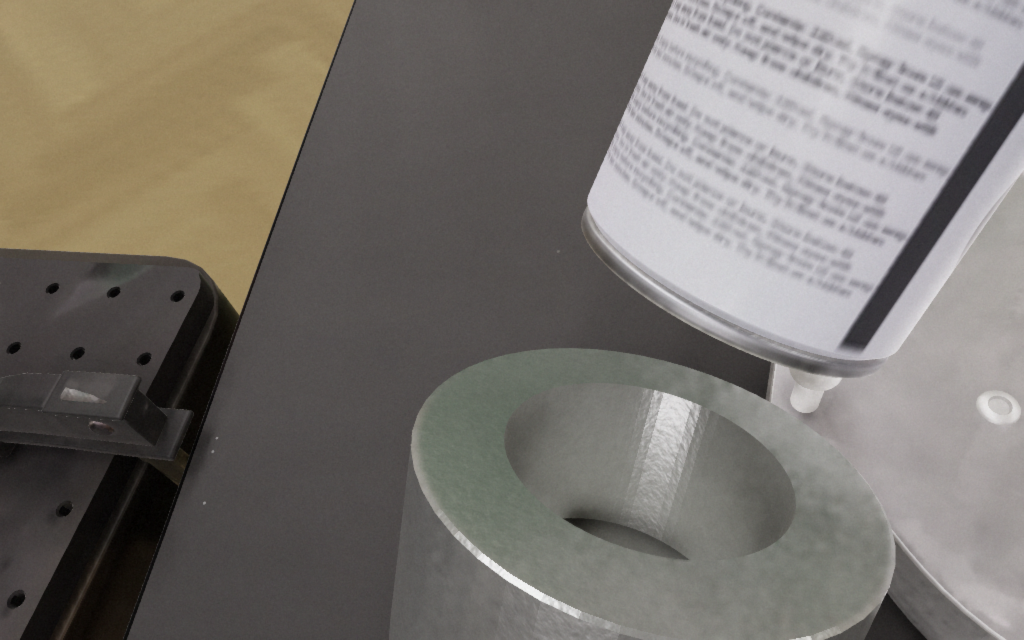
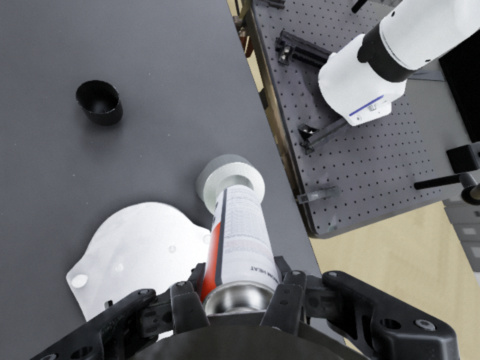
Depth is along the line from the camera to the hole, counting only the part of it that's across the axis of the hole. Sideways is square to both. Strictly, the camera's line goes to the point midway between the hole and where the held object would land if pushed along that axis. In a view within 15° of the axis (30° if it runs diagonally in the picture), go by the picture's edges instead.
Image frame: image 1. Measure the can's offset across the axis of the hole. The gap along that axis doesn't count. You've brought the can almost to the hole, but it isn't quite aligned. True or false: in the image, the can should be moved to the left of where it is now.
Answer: True

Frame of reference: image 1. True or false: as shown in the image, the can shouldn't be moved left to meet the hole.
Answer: False

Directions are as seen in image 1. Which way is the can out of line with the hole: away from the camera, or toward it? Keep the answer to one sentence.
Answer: It is out of line toward the camera.

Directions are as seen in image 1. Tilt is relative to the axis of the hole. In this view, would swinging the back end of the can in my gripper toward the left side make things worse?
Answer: No

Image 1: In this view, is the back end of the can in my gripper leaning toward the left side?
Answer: No
